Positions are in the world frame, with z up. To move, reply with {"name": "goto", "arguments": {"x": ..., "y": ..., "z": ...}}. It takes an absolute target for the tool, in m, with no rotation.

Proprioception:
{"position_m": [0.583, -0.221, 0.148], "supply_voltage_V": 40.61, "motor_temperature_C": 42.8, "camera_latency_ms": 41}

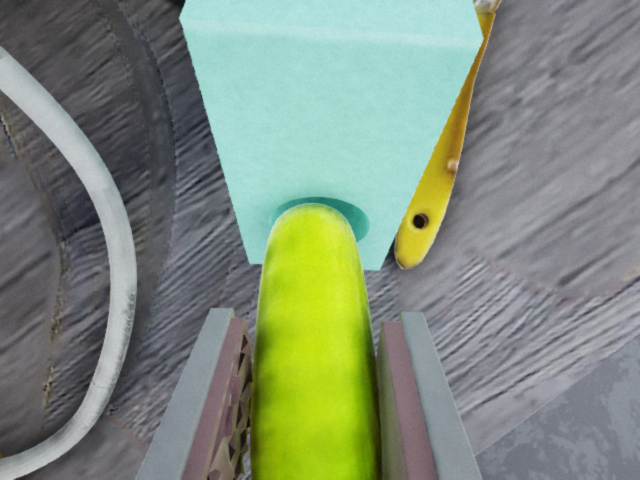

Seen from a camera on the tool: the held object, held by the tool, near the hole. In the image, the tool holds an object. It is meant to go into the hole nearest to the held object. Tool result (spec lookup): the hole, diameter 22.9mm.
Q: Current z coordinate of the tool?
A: 0.148
